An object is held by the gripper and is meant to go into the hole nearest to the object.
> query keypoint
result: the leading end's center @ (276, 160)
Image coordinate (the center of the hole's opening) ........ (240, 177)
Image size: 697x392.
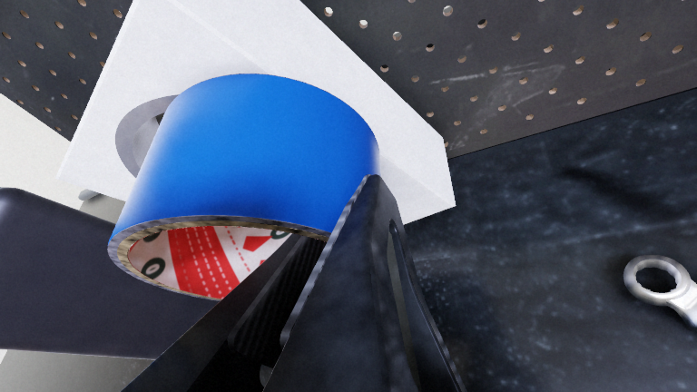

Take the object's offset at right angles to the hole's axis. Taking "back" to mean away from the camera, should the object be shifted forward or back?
back
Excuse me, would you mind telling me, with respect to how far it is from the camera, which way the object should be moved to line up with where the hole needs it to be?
Farther from the camera
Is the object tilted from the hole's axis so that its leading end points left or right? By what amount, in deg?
0 degrees
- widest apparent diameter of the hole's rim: 204 px
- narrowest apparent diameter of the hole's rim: 105 px
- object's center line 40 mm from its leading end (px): (262, 253)
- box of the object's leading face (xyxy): [162, 72, 379, 210]
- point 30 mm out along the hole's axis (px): (226, 239)
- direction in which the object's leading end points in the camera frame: [0.00, -0.85, 0.53]
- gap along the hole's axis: 2.2 mm
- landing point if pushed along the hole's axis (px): (277, 156)
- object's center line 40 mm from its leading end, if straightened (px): (262, 254)
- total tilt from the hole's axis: 1 degree
